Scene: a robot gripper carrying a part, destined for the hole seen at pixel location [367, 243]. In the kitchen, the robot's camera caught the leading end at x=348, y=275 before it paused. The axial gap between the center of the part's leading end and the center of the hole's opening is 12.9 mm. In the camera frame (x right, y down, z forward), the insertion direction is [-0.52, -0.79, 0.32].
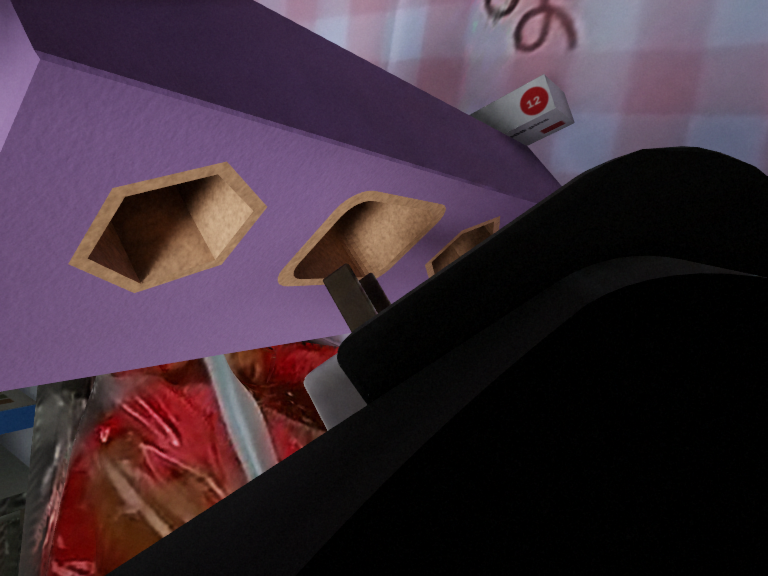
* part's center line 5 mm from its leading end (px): x=360, y=296
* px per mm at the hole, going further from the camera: 1.6
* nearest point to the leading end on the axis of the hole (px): x=395, y=285
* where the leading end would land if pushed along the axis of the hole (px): x=317, y=227
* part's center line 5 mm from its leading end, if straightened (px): x=361, y=295

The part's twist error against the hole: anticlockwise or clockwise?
The twist error is clockwise.

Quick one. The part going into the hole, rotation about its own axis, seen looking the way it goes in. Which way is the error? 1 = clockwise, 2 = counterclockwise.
1

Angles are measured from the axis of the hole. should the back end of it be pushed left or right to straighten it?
right

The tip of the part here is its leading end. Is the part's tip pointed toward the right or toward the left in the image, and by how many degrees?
Toward the right, 2°

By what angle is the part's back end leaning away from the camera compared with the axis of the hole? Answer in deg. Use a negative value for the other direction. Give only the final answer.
2

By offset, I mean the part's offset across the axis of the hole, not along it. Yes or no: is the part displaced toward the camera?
Yes

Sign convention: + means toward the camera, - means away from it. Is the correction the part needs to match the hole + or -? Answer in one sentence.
The correction is -.
